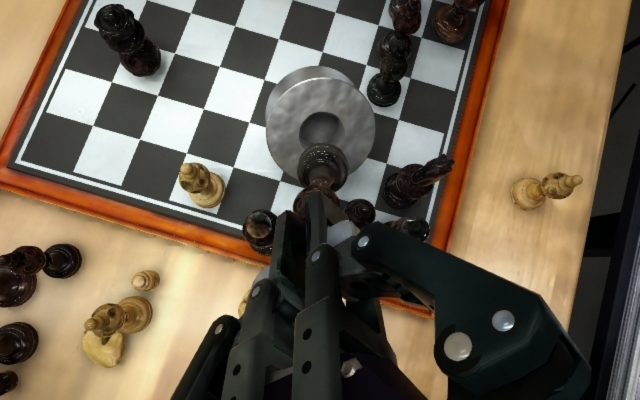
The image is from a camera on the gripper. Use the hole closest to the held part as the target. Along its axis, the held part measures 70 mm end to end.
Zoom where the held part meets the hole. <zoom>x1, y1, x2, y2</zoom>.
<zoom>250, 100, 360, 210</zoom>
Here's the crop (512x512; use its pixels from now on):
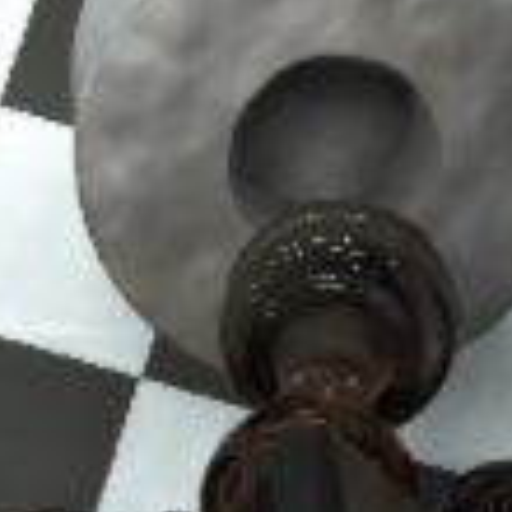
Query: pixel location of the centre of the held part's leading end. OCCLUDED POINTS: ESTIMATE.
(341, 307)
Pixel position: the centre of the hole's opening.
(335, 161)
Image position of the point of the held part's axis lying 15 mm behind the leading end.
(334, 366)
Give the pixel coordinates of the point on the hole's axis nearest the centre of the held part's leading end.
(388, 297)
